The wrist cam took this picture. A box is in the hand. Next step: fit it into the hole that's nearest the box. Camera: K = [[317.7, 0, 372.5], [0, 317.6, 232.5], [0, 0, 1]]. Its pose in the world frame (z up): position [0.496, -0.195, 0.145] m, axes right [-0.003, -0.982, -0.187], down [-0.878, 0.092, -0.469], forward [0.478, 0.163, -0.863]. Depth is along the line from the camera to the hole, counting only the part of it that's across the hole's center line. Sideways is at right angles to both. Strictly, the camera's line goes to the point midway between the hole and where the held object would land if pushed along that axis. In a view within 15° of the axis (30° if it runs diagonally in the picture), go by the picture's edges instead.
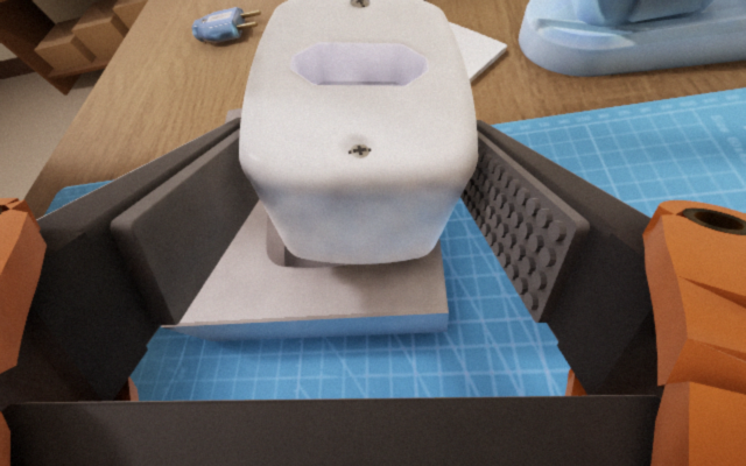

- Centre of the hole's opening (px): [334, 182]
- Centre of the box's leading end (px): [360, 175]
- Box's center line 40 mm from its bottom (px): [360, 86]
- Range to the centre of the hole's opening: 14.6 cm
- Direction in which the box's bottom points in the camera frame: [-0.03, 0.49, 0.87]
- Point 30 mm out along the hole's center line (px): [311, 133]
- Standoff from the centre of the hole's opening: 11 mm
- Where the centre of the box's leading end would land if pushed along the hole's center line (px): [366, 191]

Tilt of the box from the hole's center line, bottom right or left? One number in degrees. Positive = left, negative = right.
12

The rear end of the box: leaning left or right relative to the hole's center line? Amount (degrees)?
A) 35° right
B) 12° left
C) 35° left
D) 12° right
D

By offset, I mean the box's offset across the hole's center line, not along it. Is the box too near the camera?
Yes

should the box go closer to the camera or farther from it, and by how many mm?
farther from the camera, 11 mm

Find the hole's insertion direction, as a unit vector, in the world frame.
[0.00, 0.00, -1.00]

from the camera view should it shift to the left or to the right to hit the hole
to the left

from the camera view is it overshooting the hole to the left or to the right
to the right

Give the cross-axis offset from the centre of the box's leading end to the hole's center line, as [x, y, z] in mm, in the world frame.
[6.6, 14.6, 0.0]

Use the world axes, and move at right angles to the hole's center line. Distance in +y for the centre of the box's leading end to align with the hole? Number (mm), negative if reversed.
15
